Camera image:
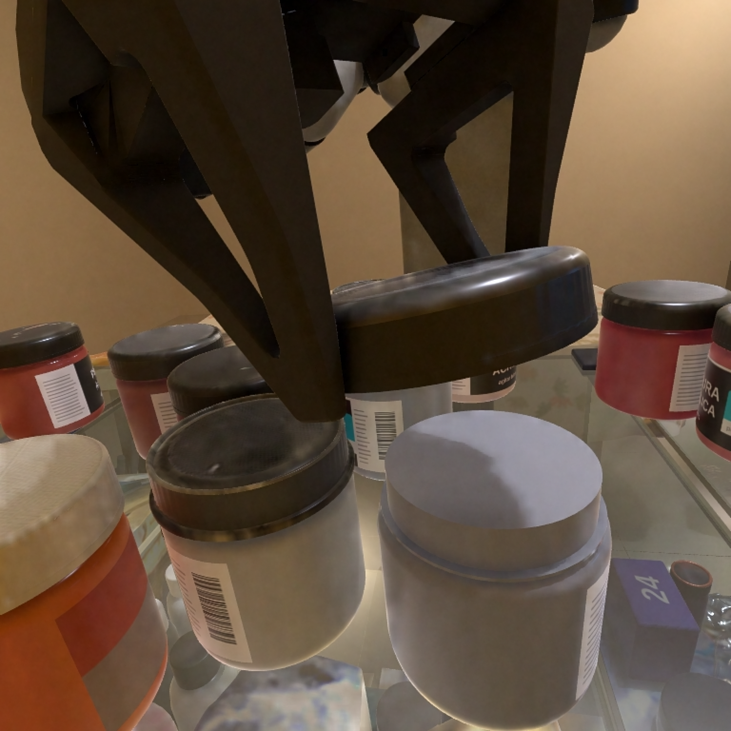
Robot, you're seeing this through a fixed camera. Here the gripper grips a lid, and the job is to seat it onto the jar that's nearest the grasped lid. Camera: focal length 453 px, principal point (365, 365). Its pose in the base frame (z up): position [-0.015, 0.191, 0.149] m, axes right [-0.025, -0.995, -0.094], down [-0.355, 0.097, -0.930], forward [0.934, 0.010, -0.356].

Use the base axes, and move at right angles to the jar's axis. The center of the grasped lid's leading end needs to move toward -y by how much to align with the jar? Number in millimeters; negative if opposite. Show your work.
Move to the right ≈ 12.5 mm, along [-0.22, -0.98, 0.00]
Move away from the viewer ≈ 16.6 mm, along [0.98, -0.22, 0.00]
y: 12.5 × -0.98 + 16.6 × -0.22 = -15.9 mm
Answer: 15.9

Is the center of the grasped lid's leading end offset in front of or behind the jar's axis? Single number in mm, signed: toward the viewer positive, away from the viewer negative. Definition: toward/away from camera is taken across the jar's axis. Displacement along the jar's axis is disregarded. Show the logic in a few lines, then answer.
Lower end at (436, 341), jar at (487, 457)
Gap along the axis ≈ 42.2 mm
Pushed straight on, it lands at (442, 490)
Its miss has a component of 34.2 px toward the viewer
Scale that way ≈ 2.06 px/mm
Offset = 34.2 / 2.06 = 16.6 mm
Answer: 16.6

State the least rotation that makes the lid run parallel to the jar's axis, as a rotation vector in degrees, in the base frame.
[8, -8, 0]

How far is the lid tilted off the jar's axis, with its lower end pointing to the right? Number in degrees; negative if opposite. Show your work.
Lower end at (436, 341)
10 mm back along its center line: (428, 299)
If it were straight, that would be at (434, 299)
The difference has a component of 7.1 px to the left
At about 4.39 px/mm, that's 7.1 / 4.39 = 1.6 mm
Its tail end leans asin(1.6 / 10) = 9° that way, so its lower end points to the right
Answer: 9

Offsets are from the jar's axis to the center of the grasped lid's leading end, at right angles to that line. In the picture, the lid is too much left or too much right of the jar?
Too much left

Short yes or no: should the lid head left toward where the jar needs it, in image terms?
No

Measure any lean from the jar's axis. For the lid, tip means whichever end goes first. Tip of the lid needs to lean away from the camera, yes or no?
Yes

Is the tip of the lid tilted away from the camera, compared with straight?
No

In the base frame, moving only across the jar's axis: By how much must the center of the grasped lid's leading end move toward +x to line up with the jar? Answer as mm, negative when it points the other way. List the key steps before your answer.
Move to the right ≈ 12.5 mm, along [-0.22, -0.98, 0.00]
Move away from the viewer ≈ 16.6 mm, along [0.98, -0.22, 0.00]
x: 12.5 × -0.22 + 16.6 × 0.98 = 13.5 mm
Answer: 13.5

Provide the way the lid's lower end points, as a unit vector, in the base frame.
[-0.14, -0.13, -0.98]
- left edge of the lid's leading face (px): (303, 366)
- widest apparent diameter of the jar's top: 220 px
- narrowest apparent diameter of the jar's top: 118 px
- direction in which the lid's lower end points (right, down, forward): [0.23, 0.95, 0.22]
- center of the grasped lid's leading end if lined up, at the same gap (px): (487, 319)
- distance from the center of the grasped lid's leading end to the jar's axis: 20.8 mm
